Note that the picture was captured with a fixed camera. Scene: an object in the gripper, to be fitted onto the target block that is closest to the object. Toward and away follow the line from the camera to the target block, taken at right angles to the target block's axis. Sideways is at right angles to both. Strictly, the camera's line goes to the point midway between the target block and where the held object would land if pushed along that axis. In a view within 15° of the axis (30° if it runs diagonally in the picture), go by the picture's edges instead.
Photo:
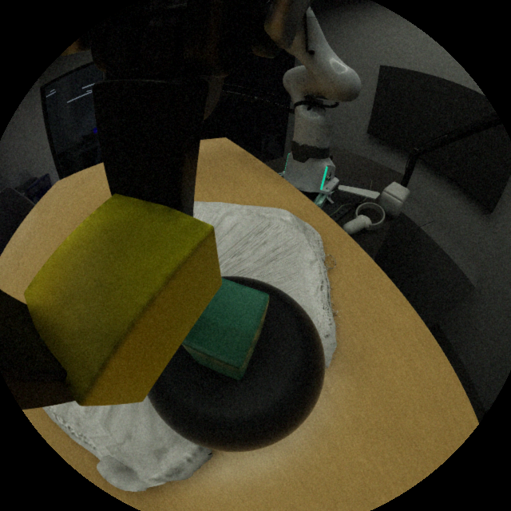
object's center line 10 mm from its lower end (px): [119, 291]
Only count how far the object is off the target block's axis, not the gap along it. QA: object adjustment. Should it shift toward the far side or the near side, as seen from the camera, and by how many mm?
Far side, 5.1 mm
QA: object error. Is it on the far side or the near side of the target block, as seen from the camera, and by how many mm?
Near side, 5.1 mm
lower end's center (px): [139, 309]
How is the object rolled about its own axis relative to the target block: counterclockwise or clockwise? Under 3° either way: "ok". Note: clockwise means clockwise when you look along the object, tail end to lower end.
clockwise
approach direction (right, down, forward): [-0.06, 0.70, 0.71]
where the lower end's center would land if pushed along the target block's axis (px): [176, 350]
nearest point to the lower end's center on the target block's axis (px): [218, 261]
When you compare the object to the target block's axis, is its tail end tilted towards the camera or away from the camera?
towards
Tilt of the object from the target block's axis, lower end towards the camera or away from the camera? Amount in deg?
7° away
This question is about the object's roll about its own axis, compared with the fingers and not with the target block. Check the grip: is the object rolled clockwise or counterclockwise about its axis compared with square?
clockwise
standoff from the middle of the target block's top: 0.0339 m
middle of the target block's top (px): [225, 315]
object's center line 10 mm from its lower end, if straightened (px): [121, 286]
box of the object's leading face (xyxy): [75, 239, 223, 403]
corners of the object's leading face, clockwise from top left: [147, 239], [223, 283], [142, 403], [75, 326]
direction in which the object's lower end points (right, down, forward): [-0.07, 0.59, 0.81]
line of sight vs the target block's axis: 27°
